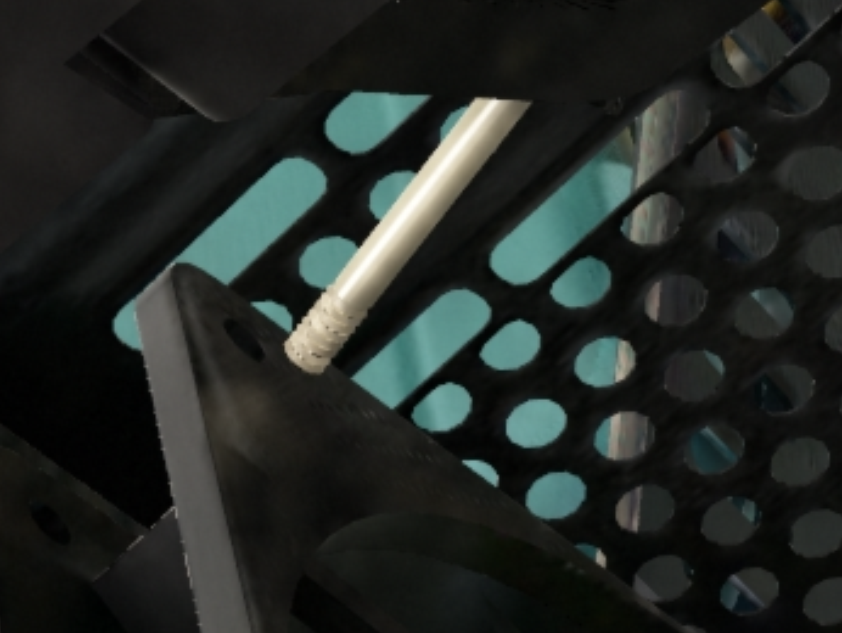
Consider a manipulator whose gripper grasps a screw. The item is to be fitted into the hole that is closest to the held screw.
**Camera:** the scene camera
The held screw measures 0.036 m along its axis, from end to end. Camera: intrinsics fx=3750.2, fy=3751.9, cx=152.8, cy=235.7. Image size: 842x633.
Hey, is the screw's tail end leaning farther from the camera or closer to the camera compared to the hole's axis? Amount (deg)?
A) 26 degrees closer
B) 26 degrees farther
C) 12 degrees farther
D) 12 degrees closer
D

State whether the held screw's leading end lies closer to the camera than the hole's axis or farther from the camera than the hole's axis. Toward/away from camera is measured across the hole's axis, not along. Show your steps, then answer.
Leading end at [300, 360], hole at [243, 340]
Gap along the axis ≈ 2.8 mm
Pushed straight in, it lands at [273, 385]
Its miss has a component of 8.7 px closer to the camera
Scale that way ≈ 4.24 px/mm
Offset = 8.7 / 4.24 = 2.1 mm
Answer: Closer

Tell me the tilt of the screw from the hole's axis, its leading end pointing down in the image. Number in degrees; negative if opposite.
9

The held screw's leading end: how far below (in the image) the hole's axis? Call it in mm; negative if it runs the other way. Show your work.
Leading end at [300, 360], hole at [243, 340]
Gap along the axis ≈ 2.8 mm
Pushed straight in, it lands at [273, 385]
Its miss has a component of 53.6 px down in the image
Scale that way ≈ 13.85 px/mm
Offset = 53.6 / 13.85 = 3.9 mm
Answer: 3.9
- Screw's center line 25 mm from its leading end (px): [497, 109]
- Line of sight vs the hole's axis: 72 degrees
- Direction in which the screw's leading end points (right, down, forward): [-0.52, 0.71, 0.48]
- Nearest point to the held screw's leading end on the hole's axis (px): [270, 315]
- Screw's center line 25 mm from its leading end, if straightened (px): [553, 130]
